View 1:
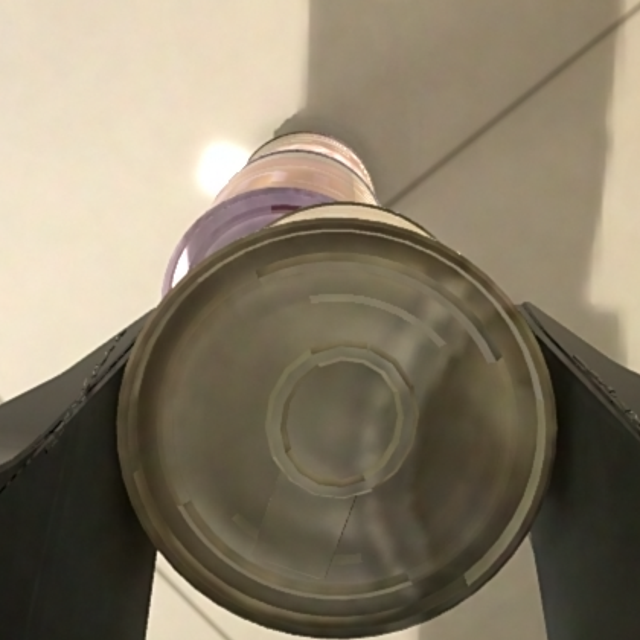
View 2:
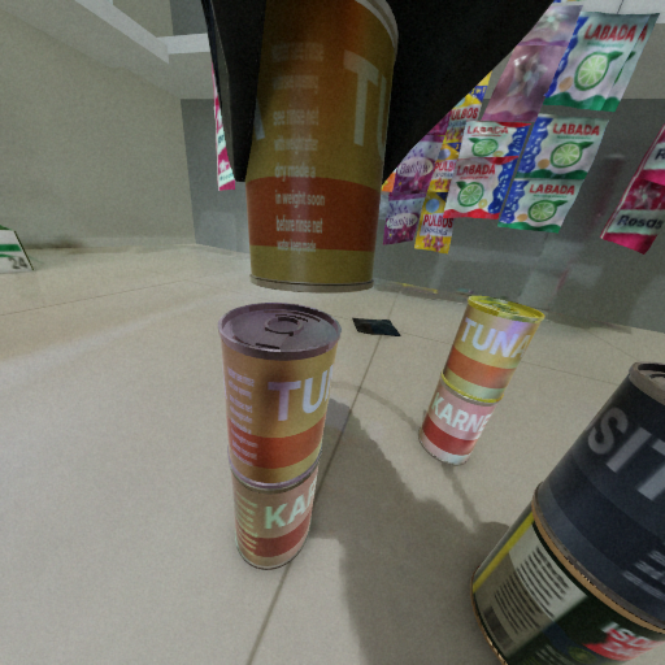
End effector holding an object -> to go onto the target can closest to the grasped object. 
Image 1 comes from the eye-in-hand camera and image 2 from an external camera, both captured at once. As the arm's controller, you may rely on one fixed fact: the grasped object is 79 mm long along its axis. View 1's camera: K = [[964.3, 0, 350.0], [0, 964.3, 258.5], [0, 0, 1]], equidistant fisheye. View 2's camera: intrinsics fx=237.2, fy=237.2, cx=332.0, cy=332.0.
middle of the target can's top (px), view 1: x=282, y=309
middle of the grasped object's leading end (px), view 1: x=343, y=335
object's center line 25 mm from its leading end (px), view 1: x=342, y=359
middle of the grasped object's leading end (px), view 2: x=313, y=282
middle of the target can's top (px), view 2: x=283, y=321
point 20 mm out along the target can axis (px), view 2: x=284, y=277
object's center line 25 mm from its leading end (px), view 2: x=314, y=221
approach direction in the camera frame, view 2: [-0.13, 0.90, 0.41]
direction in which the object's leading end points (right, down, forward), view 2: [-0.05, 0.94, 0.34]
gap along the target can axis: 17.9 mm
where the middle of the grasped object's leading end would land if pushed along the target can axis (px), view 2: x=309, y=319
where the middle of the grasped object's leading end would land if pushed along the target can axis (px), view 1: x=342, y=312
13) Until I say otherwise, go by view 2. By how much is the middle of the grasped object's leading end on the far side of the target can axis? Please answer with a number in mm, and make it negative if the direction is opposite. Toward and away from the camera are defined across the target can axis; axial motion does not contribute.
+5.1
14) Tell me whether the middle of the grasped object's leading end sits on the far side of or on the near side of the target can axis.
far side
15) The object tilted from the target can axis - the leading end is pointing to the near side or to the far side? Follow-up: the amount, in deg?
6° to the near side
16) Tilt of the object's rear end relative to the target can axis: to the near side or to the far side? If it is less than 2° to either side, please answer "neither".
far side
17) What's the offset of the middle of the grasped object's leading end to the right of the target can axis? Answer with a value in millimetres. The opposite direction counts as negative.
+12.2
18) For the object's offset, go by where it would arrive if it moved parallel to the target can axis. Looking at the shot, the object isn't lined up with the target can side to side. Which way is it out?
Right
